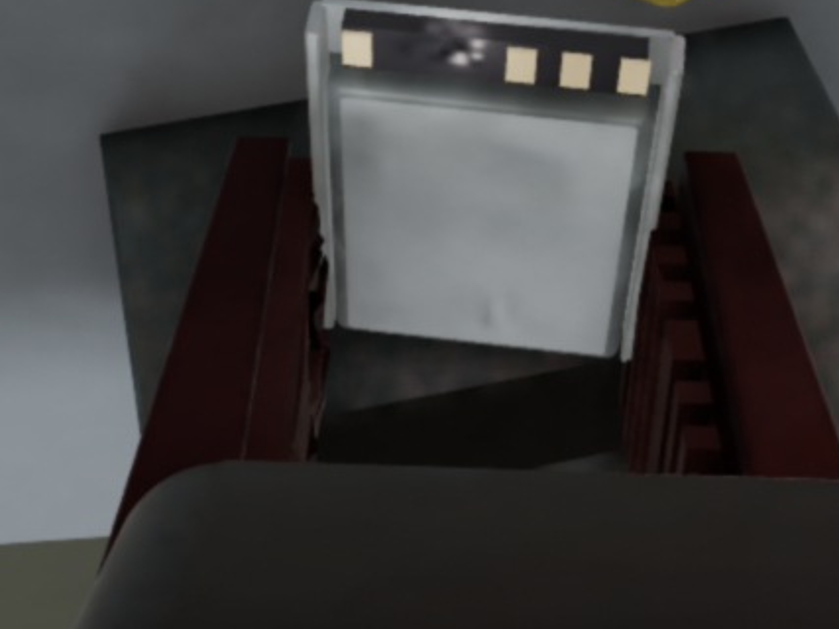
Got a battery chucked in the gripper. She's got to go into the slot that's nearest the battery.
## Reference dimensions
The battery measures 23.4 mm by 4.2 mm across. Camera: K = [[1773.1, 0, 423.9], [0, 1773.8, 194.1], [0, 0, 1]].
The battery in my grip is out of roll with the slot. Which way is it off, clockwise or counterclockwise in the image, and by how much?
Clockwise, by 20°.
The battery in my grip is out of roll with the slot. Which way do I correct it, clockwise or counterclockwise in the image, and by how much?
Counterclockwise, by 20°.
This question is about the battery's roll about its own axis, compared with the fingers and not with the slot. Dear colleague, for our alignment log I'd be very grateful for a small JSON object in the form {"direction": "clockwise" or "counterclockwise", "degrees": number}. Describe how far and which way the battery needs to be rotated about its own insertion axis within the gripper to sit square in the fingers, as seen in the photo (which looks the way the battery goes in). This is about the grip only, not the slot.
{"direction": "counterclockwise", "degrees": 6}
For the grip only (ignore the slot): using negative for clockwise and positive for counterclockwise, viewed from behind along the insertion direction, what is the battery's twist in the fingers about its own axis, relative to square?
-6°
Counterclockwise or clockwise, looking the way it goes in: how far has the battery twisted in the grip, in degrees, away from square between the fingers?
clockwise, 6 degrees
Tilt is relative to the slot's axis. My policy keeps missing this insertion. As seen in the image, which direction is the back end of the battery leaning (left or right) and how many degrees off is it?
Right, 2 degrees
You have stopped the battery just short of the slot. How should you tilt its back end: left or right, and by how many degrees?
Left, 2°
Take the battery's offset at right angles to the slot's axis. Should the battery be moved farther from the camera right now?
No
